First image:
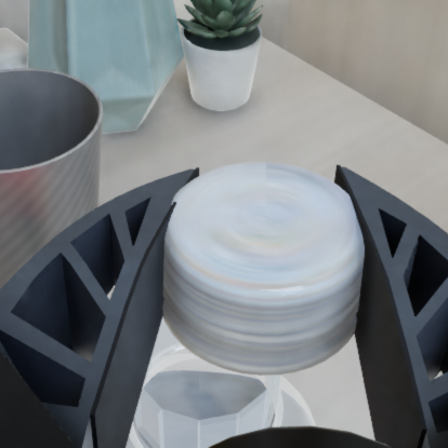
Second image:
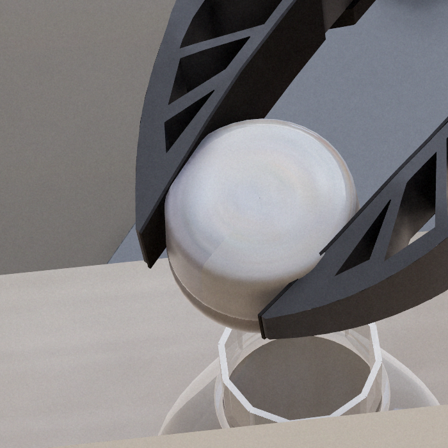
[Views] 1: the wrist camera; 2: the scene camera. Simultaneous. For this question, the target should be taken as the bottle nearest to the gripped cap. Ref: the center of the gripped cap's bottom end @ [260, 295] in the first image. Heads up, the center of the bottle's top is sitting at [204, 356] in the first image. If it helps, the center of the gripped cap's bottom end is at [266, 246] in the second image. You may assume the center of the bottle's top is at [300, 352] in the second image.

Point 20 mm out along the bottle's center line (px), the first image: [205, 298]
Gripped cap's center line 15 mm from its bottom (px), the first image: [264, 239]
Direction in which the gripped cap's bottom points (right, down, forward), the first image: [-0.04, 0.83, 0.55]
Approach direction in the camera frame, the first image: [-0.04, 0.80, 0.60]
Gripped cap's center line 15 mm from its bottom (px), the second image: [261, 211]
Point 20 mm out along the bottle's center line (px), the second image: [298, 306]
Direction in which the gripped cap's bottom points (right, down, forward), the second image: [0.06, 0.48, 0.87]
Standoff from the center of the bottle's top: 27 mm
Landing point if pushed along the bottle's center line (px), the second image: [269, 310]
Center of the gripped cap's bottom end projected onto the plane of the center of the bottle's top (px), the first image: [254, 374]
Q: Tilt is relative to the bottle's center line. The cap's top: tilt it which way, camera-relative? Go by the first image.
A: Toward the camera.
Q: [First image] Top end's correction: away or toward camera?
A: toward
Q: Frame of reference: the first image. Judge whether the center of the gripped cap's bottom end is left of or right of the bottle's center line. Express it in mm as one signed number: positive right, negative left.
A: 12
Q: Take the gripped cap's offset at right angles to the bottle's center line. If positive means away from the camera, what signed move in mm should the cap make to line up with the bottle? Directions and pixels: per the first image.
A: +5 mm
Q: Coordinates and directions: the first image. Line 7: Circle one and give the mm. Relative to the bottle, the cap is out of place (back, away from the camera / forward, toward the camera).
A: Forward, toward the camera, 5 mm
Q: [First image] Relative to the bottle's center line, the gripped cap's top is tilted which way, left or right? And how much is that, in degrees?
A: 0°
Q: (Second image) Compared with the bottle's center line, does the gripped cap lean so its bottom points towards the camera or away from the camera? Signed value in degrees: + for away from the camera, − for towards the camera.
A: 3
